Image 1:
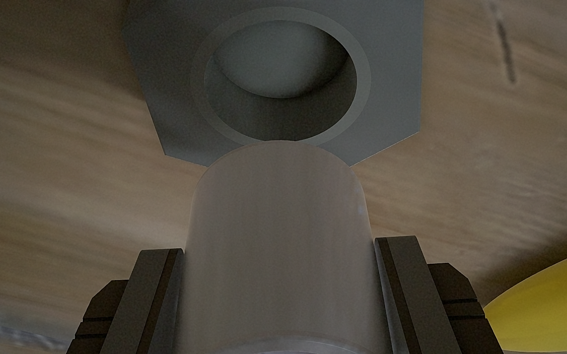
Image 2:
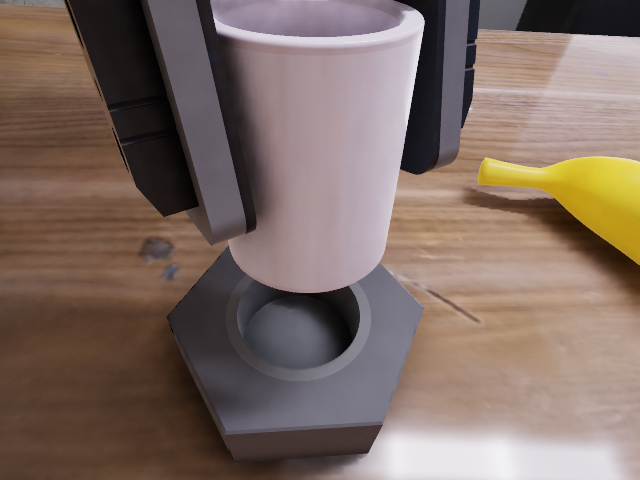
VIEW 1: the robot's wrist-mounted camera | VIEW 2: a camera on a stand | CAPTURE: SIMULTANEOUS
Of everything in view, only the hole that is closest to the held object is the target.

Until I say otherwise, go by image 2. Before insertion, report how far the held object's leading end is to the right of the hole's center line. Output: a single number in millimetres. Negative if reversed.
+1.2
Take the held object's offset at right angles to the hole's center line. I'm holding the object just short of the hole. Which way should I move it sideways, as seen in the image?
Left.
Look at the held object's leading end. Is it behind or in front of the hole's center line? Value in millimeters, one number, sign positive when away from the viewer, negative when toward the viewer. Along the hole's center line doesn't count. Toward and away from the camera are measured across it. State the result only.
-3.0
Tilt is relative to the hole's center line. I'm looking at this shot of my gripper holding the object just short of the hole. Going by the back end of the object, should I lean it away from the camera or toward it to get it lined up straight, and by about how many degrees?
Toward the camera, 6°
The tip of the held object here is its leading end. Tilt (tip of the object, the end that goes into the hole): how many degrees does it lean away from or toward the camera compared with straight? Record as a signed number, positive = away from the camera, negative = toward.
-6°
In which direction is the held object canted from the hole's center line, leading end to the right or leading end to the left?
Right
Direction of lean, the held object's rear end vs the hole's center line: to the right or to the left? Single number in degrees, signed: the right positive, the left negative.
-2
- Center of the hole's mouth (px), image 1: (280, 86)
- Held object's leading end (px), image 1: (278, 208)
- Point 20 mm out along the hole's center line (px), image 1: (280, 145)
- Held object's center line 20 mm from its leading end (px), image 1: (280, 286)
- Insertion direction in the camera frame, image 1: [0.00, -0.72, 0.70]
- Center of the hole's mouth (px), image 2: (299, 311)
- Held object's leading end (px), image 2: (307, 235)
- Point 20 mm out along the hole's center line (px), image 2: (301, 267)
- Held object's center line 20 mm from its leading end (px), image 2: (308, 154)
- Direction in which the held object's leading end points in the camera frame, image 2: [-0.02, 0.76, 0.65]
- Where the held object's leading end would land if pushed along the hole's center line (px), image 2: (303, 320)
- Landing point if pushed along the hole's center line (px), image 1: (279, 97)
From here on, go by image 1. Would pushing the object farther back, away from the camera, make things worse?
Yes
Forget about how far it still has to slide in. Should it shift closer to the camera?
Yes
